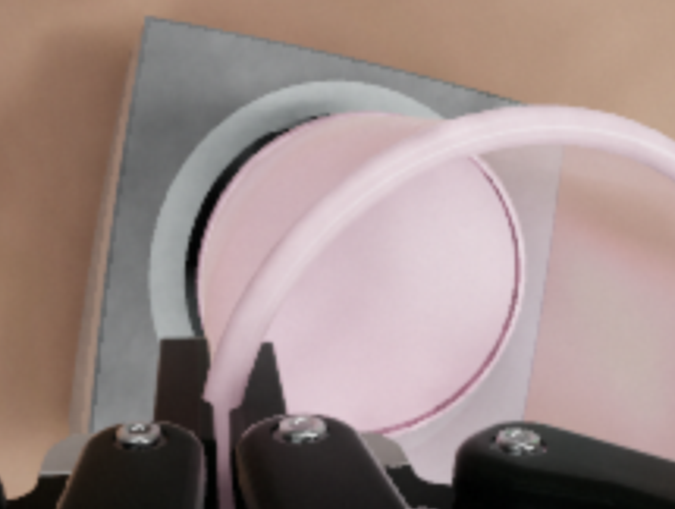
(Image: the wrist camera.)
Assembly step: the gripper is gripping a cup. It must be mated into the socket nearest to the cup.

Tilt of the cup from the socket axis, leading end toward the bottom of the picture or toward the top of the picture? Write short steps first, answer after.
Leading end at (365, 281)
50 mm back along its center line: (432, 344)
If it were straight, that would be at (464, 298)
The difference has a component of 50.2 px toward the bottom of the picture
At about 5.38 px/mm, that's 50.2 / 5.38 = 9.3 mm
Its back end leans asin(9.3 / 50) = 11° that way, so its leading end points toward the top of the picture
=> Up
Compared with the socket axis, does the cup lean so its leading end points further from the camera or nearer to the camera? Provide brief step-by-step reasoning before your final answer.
Leading end at (365, 281)
50 mm back along its center line: (432, 344)
If it were straight, that would be at (464, 298)
The difference has a component of 20.6 px nearer to the camera
At about 4.72 px/mm, that's 20.6 / 4.72 = 4.4 mm
Its back end leans asin(4.4 / 50) = 5° that way, so its leading end points further from the camera
=> Further
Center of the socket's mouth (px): (347, 277)
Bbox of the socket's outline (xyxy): [185, 114, 488, 438]
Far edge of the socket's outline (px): (487, 302)
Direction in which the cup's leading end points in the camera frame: [-0.22, -0.31, 0.93]
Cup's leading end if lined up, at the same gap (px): (362, 280)
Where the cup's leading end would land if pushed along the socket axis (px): (350, 278)
